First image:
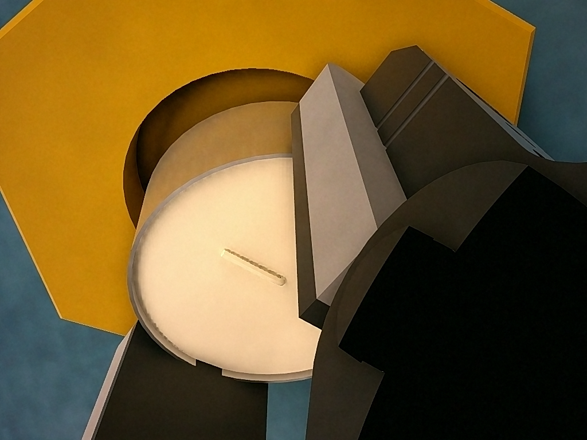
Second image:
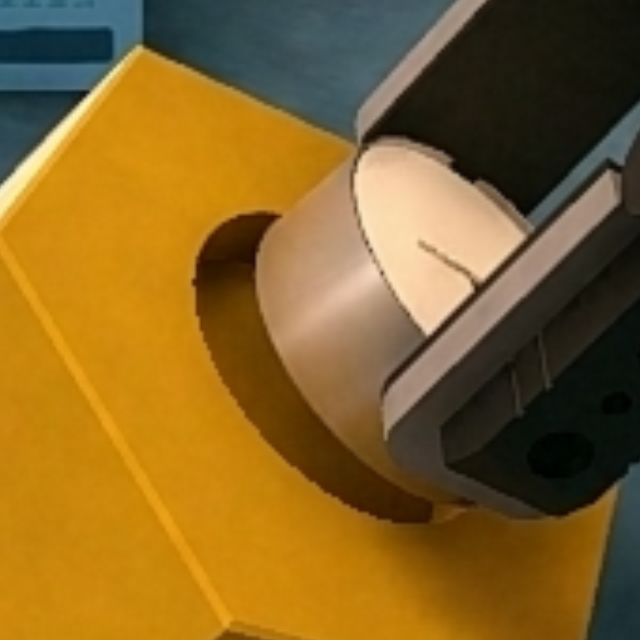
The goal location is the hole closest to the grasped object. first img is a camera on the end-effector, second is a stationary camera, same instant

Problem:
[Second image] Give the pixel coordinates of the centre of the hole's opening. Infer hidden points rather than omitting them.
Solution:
[346, 363]

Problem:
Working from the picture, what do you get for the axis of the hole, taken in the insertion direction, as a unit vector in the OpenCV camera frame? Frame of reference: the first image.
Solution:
[-0.04, -0.57, 0.82]

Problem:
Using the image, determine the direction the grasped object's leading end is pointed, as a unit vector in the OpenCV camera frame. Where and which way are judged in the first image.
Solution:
[-0.10, -0.57, 0.81]

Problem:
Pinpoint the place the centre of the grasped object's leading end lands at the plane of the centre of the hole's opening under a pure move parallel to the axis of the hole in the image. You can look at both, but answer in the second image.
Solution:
[367, 375]

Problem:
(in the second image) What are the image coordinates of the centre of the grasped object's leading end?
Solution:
[386, 359]

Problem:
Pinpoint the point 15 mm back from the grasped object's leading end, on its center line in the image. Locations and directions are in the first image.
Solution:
[282, 287]

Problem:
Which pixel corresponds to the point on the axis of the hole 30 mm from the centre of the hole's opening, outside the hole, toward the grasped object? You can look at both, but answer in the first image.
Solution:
[252, 351]

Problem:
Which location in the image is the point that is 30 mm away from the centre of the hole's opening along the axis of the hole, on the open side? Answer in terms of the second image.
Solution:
[533, 197]

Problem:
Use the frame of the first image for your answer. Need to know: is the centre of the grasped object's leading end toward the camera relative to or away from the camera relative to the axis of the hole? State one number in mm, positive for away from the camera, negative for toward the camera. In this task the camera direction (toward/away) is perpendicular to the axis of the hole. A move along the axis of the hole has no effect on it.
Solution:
1.7

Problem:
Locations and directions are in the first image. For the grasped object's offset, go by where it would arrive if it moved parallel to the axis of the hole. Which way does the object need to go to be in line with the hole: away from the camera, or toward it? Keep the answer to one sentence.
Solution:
It needs to go toward the camera.

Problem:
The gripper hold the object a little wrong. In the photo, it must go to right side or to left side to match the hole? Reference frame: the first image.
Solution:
Left side

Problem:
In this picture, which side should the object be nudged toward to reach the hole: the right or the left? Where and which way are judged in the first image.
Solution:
It should be nudged toward the left.

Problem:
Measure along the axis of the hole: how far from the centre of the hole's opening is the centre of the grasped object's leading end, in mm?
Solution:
3.1 mm

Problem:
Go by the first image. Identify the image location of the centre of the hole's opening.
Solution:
[258, 199]

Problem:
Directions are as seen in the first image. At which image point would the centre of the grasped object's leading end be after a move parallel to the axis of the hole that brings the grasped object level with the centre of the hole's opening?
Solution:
[273, 208]

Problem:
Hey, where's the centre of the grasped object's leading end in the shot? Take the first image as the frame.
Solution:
[274, 219]

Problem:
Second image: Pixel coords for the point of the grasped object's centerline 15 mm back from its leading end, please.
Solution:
[483, 278]

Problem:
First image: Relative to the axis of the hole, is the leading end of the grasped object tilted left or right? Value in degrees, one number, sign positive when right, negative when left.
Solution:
-3.9

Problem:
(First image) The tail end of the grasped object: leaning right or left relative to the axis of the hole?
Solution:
right
